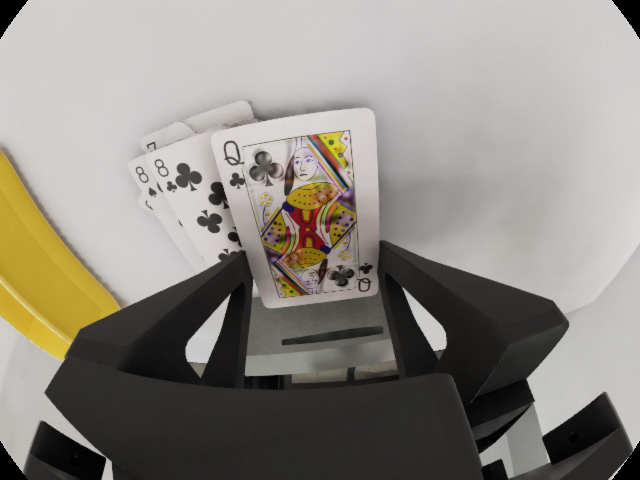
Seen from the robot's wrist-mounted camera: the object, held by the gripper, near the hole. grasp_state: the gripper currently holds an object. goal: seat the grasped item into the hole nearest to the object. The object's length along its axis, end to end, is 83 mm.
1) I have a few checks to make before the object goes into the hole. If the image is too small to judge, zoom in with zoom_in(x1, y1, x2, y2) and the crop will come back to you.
zoom_in(110, 60, 470, 420)
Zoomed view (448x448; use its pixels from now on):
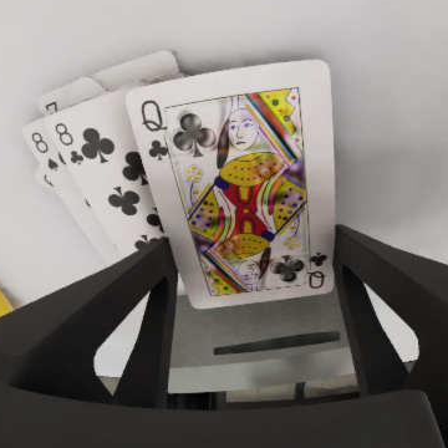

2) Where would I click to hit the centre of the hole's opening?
(276, 343)

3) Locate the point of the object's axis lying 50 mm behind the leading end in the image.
(241, 185)

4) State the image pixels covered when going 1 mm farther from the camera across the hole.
1.9

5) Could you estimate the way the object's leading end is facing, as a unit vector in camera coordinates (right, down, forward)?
[0.13, 0.82, 0.56]

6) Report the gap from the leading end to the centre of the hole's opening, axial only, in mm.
34.2 mm

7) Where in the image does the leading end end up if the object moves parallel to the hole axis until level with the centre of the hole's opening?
(274, 339)

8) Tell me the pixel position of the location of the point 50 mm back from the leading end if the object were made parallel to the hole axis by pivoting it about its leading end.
(233, 202)

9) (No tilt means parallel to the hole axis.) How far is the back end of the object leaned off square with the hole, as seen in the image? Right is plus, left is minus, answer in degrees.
4°

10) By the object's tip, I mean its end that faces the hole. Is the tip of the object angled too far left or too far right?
Too far left

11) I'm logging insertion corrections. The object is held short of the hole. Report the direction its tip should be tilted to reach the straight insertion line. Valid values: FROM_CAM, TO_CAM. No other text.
FROM_CAM

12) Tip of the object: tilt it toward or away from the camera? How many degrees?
Away, 9°

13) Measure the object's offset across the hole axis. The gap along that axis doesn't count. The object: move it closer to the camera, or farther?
Closer

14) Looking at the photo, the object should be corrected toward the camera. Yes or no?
Yes
